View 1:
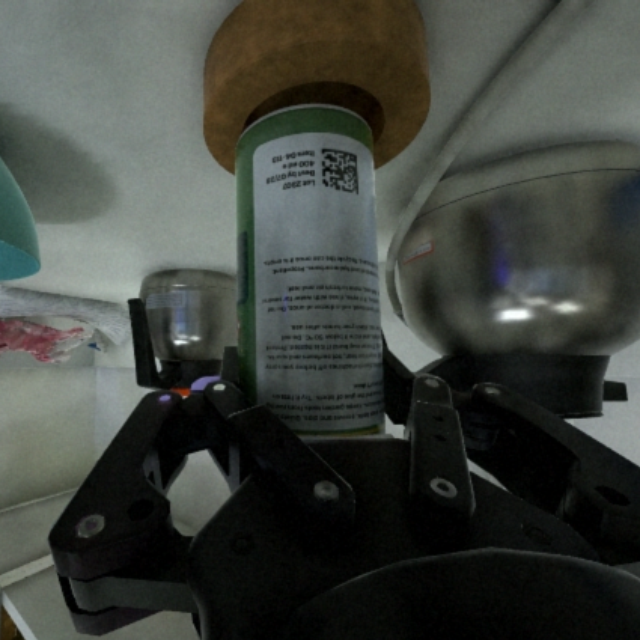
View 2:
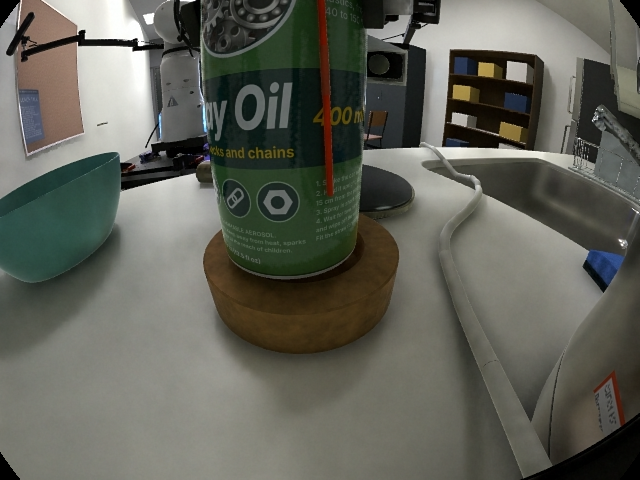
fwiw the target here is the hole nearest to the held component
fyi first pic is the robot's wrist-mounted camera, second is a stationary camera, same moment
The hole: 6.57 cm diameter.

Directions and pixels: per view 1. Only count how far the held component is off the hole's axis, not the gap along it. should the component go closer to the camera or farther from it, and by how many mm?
closer to the camera, 3.2 mm
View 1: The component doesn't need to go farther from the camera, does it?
No, it doesn't.
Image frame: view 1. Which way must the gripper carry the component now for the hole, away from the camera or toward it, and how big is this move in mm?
Toward the camera, 3.2 mm.
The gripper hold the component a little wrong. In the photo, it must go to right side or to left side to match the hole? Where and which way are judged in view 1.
Right side
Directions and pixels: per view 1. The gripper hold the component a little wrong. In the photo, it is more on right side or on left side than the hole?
Left side
